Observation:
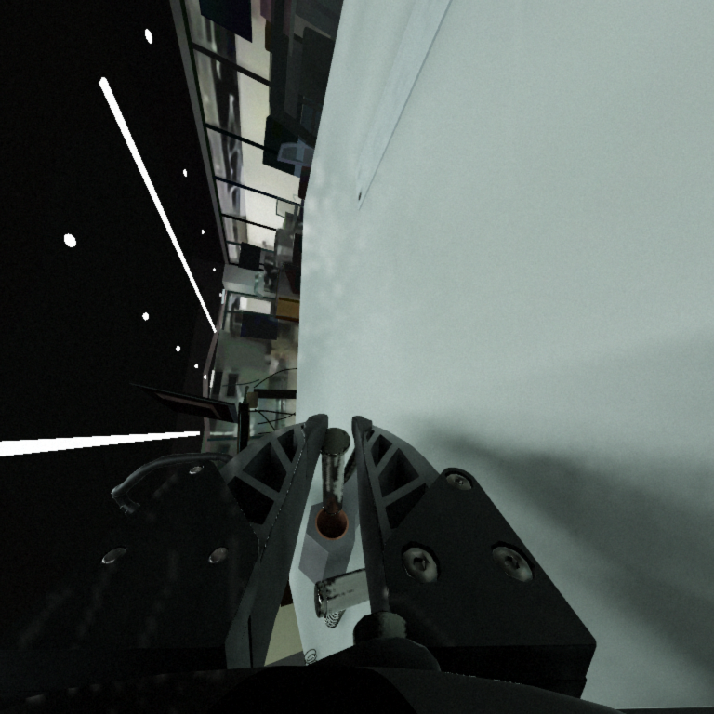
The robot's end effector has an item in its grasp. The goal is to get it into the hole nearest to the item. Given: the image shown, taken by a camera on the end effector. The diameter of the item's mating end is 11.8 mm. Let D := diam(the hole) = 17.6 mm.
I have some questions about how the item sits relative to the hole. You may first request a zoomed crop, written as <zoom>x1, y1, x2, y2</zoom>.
<zoom>270, 420, 420, 570</zoom>
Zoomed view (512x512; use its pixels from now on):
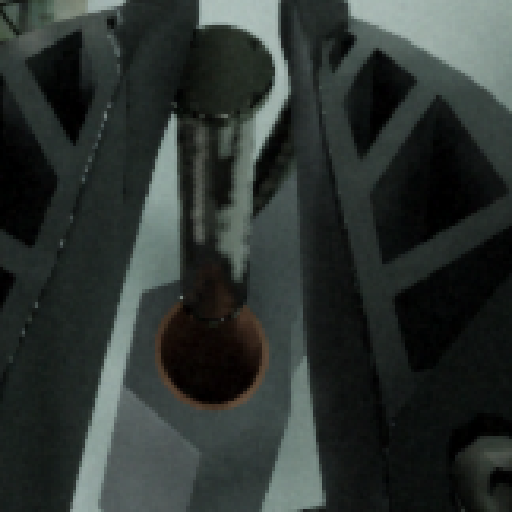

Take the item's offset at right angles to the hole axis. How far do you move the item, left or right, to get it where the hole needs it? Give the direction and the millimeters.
1.8 mm right

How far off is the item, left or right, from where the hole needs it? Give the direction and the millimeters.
1.8 mm left

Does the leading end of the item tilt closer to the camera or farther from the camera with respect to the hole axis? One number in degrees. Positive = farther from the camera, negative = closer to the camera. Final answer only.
12.5

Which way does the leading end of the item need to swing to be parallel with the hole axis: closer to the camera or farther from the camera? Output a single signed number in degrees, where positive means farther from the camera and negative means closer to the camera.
-12.5

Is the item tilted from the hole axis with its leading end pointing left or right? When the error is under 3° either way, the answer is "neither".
right

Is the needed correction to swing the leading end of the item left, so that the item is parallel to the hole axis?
yes

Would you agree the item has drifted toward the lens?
No

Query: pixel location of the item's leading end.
[214, 292]

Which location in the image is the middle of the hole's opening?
[212, 347]

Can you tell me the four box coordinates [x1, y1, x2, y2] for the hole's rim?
[160, 298, 262, 403]

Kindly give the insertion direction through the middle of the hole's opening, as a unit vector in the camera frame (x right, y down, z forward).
[-0.20, 0.93, 0.30]

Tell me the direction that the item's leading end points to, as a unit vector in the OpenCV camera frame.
[-0.06, 0.87, 0.49]

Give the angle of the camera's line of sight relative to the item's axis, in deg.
26.8°

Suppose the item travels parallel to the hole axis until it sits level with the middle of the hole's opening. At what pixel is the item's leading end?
[210, 308]
